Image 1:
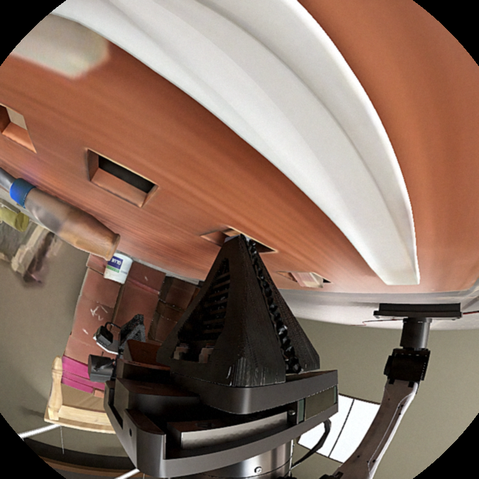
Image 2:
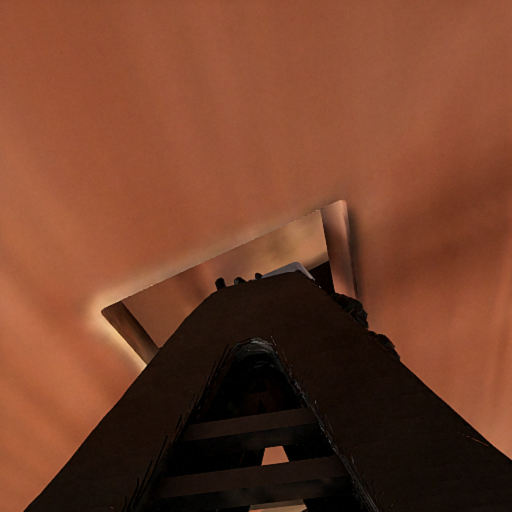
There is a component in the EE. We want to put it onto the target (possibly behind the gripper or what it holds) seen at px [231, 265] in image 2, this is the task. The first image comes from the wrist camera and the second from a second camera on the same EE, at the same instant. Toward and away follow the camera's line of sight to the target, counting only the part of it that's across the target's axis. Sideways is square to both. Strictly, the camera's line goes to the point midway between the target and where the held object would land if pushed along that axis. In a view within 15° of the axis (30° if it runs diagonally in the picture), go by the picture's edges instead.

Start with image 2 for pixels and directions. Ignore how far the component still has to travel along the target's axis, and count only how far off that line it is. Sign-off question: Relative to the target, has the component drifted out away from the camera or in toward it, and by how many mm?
Out away from the camera, 4 mm
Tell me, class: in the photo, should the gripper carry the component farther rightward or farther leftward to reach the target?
It should carry it farther leftward.
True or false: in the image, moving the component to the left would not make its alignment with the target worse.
True
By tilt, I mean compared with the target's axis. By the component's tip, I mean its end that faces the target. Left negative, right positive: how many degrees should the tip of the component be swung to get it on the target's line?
-2.8°
